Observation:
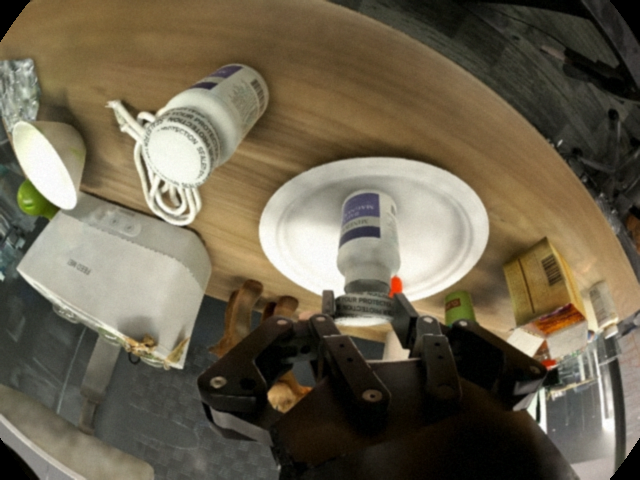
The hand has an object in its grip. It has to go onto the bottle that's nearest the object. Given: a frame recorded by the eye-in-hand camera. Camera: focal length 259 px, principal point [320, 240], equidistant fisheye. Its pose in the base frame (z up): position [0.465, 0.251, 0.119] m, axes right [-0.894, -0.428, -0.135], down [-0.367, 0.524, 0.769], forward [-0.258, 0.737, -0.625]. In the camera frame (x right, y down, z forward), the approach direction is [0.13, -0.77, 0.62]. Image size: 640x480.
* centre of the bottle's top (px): [367, 291]
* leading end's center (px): [362, 299]
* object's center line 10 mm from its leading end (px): [363, 314]
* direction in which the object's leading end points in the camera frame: [0.03, -0.89, 0.46]
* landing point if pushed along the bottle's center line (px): [363, 290]
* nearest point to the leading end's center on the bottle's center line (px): [367, 299]

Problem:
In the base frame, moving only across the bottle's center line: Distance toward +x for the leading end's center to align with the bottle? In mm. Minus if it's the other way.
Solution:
-2.6

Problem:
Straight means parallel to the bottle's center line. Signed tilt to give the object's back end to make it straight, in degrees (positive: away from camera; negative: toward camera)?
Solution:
-12°

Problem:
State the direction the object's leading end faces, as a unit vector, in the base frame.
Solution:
[0.18, -0.14, -0.97]

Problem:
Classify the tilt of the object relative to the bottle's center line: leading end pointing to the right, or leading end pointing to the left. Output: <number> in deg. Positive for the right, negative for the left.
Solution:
-4

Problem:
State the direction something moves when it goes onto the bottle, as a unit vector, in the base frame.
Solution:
[0.00, 0.00, -1.00]
